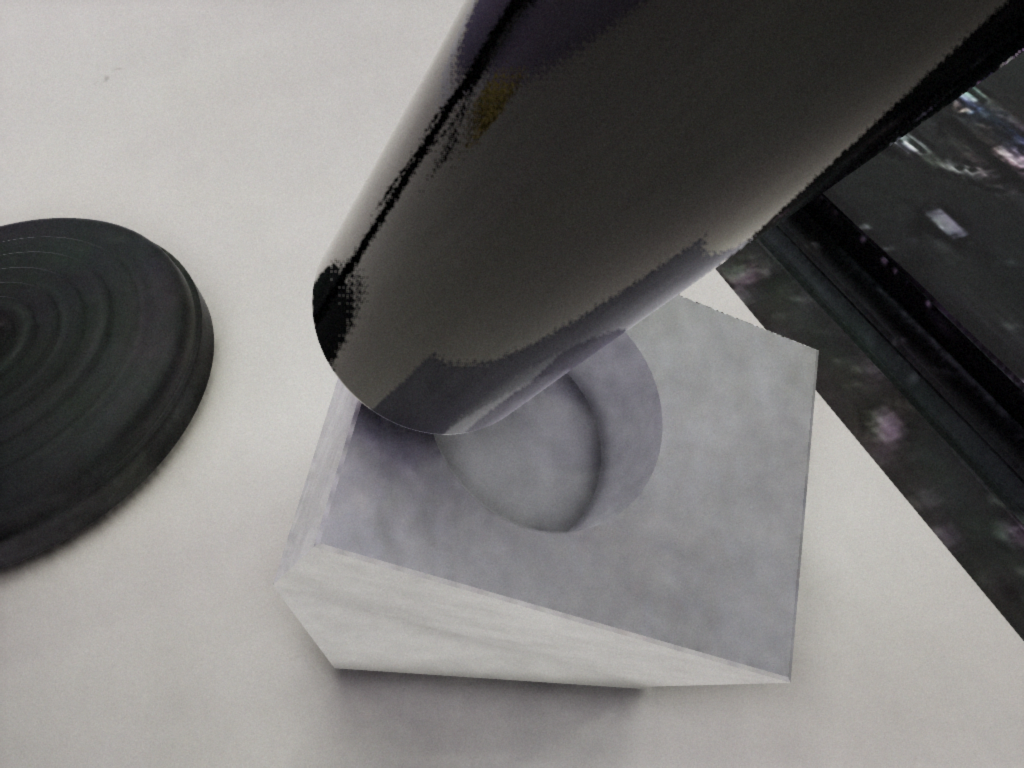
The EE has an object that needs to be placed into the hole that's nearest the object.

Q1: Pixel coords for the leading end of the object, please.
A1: (429, 321)

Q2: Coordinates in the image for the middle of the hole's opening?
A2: (550, 405)

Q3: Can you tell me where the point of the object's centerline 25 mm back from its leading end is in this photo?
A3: (499, 244)

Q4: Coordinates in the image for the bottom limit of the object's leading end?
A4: (427, 436)

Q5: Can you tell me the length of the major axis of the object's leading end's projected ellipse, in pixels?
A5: 242 px

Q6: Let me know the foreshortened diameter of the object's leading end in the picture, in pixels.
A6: 206 px

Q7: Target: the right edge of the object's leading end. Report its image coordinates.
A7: (537, 340)

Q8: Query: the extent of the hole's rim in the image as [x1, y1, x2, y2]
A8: [427, 288, 661, 532]

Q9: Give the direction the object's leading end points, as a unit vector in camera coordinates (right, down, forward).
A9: [-0.42, 0.32, 0.85]

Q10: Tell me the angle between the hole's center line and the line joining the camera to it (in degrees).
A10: 29 degrees

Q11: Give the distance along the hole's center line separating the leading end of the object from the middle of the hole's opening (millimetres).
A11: 4.6 mm

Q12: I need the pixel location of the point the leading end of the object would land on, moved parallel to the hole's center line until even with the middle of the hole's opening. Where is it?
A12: (421, 332)

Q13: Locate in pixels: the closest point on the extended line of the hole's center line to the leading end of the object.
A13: (562, 396)

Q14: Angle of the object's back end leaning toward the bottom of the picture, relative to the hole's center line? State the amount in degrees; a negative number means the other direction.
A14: -1

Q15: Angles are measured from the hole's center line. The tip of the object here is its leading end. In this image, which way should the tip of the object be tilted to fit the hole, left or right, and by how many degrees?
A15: Right, 4 degrees

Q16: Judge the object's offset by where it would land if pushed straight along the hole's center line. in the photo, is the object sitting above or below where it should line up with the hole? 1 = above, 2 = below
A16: 1
